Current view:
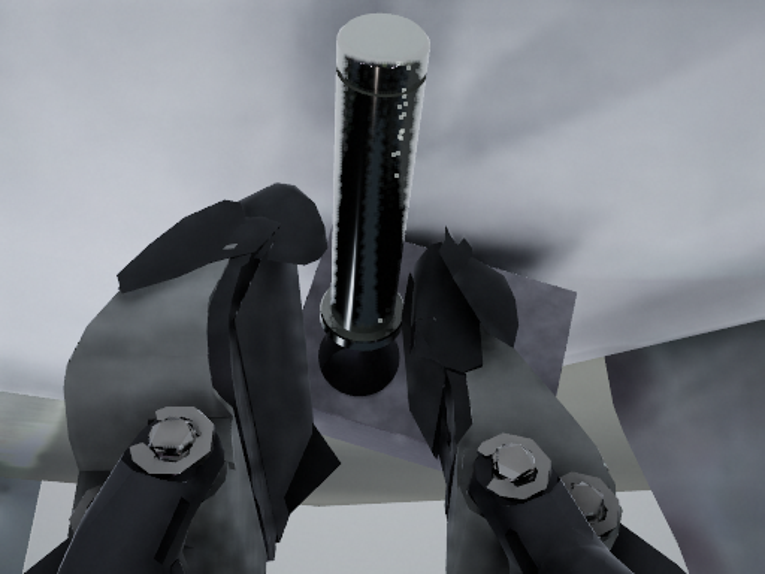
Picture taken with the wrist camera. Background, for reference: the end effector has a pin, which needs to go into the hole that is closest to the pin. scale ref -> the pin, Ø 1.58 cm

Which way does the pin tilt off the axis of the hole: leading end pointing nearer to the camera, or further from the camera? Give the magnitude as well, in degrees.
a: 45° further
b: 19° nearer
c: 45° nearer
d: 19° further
b

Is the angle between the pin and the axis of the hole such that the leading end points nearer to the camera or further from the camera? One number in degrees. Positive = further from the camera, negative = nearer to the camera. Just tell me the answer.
-19

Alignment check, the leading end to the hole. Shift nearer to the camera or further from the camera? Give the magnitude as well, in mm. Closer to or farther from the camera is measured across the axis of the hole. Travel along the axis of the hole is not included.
0 mm

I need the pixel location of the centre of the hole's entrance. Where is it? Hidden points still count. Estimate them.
(359, 356)

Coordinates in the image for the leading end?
(362, 317)

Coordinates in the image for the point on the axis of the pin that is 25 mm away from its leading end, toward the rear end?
(369, 223)

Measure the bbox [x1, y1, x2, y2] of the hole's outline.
[318, 317, 399, 396]

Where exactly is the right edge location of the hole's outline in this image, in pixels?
(399, 361)

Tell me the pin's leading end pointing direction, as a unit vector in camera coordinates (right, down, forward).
[-0.07, 0.64, 0.77]

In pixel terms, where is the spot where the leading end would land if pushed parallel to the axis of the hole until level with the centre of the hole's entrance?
(357, 355)
